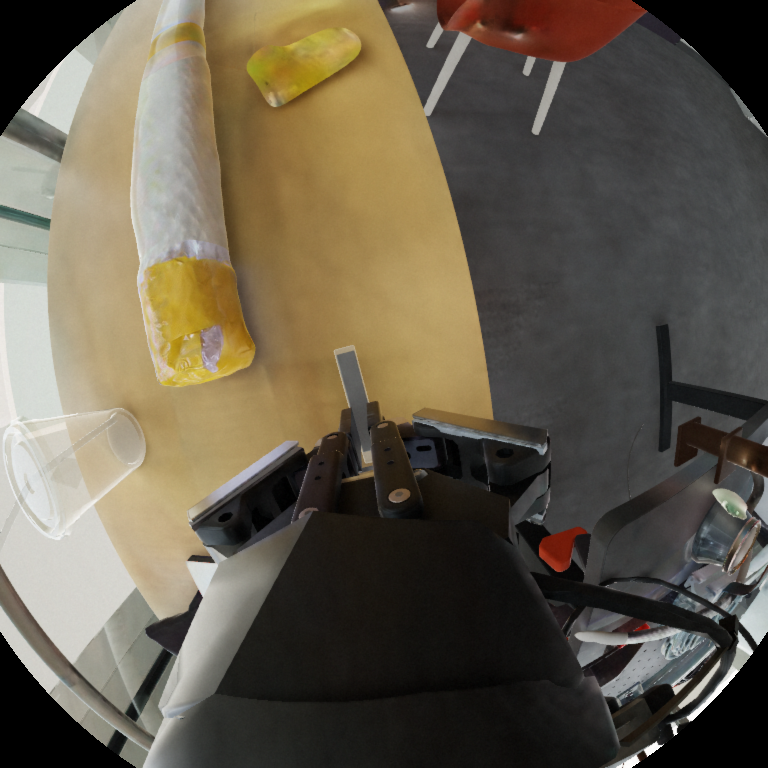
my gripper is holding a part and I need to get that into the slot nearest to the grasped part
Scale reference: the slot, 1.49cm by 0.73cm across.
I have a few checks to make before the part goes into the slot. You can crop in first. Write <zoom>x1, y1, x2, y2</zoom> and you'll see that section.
<zoom>310, 360, 430, 480</zoom>
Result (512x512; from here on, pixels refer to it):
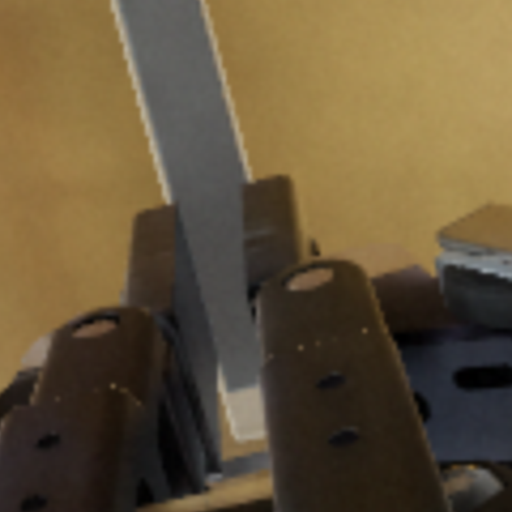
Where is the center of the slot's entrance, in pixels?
(257, 461)
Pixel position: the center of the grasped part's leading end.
(276, 429)
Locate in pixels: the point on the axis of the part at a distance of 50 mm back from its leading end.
(181, 86)
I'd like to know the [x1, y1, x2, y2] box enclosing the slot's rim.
[205, 438, 309, 484]
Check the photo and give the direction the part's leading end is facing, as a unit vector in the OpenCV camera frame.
[0.24, 0.96, 0.17]
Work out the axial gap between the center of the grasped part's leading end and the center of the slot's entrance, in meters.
0.0036 m
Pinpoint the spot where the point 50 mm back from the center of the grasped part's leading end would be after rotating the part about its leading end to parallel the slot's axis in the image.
(173, 87)
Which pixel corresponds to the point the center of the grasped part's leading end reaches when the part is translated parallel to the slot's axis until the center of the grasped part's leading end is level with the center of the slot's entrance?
(283, 452)
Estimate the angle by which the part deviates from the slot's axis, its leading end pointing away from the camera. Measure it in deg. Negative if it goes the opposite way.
2
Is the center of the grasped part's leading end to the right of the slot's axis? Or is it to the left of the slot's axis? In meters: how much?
right, 0.0038 m
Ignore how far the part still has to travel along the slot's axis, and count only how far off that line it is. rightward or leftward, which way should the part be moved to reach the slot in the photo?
leftward
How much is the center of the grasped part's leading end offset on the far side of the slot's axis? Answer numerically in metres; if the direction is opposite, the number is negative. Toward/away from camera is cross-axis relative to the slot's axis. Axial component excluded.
0.0005
